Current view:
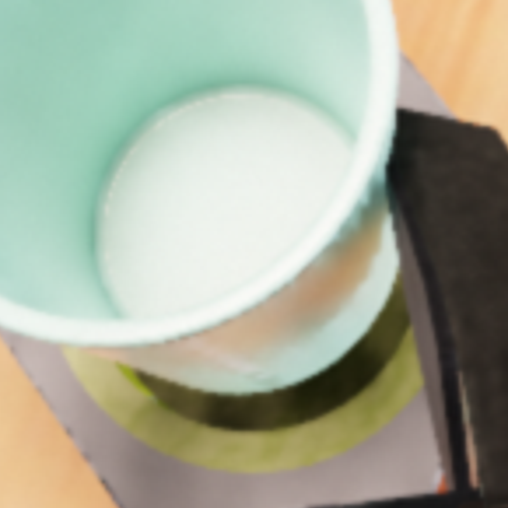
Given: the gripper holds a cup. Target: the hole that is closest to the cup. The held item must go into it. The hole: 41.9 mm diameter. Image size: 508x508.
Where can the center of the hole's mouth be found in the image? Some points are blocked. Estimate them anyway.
x=248, y=256

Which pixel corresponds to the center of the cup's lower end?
x=240, y=231

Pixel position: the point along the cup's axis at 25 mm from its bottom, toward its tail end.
x=201, y=180

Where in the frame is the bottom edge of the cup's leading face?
x=242, y=394

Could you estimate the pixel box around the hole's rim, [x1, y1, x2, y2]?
[80, 89, 421, 431]

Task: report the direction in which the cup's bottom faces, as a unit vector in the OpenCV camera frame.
[0.23, 0.34, 0.91]

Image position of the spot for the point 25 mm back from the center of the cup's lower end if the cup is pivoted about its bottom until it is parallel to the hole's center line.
x=218, y=197

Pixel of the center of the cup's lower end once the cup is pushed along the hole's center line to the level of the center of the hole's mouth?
x=252, y=250

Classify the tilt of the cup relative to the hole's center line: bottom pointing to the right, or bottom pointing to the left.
right

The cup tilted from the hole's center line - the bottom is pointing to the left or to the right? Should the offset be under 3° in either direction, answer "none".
right

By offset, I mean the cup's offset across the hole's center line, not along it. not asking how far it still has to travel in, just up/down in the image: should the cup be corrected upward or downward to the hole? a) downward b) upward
a

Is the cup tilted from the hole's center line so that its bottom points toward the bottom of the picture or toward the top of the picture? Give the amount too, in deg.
4° down

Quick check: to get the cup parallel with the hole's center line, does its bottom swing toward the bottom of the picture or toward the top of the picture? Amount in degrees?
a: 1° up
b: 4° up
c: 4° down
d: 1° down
b
